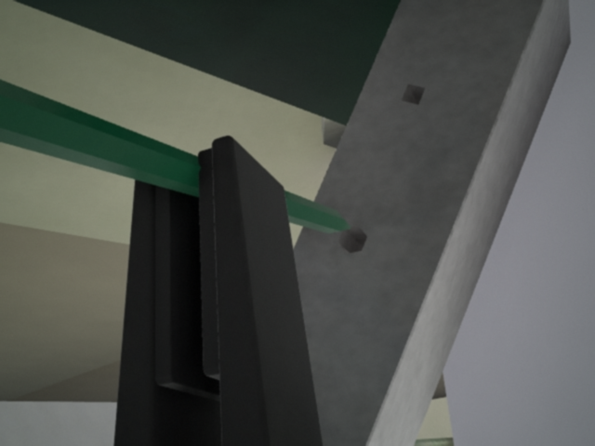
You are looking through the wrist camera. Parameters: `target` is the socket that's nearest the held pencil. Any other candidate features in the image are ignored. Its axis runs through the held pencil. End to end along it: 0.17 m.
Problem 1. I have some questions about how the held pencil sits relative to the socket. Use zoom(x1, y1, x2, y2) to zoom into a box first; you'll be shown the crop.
zoom(290, 170, 390, 270)
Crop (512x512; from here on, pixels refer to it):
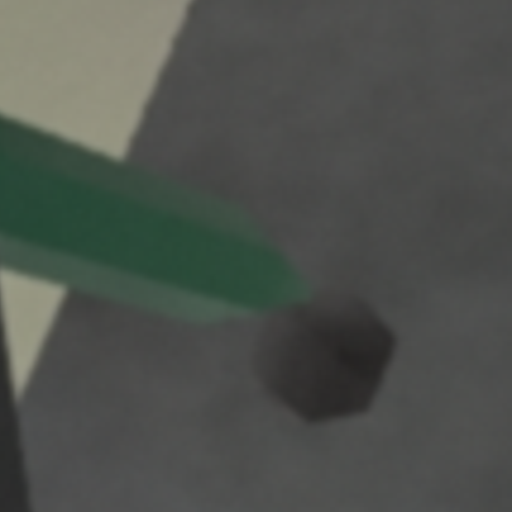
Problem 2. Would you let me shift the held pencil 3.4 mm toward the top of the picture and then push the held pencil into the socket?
Not yet. That move goes the wrong way. Swing the held pencil's tail end 11.4° toward the top of the picture, pivoting on its leading end. Move the held pencil 3.4 mm toward the bottom of the picture. Then push it straight in.
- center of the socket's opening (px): (320, 355)
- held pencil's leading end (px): (305, 293)
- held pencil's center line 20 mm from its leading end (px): (205, 260)
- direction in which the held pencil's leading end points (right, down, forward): [0.35, 0.10, 0.93]
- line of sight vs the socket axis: 23.8°
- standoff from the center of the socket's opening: 2.1 mm
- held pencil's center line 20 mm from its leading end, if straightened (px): (199, 193)
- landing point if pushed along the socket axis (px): (315, 303)
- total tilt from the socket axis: 11.4°
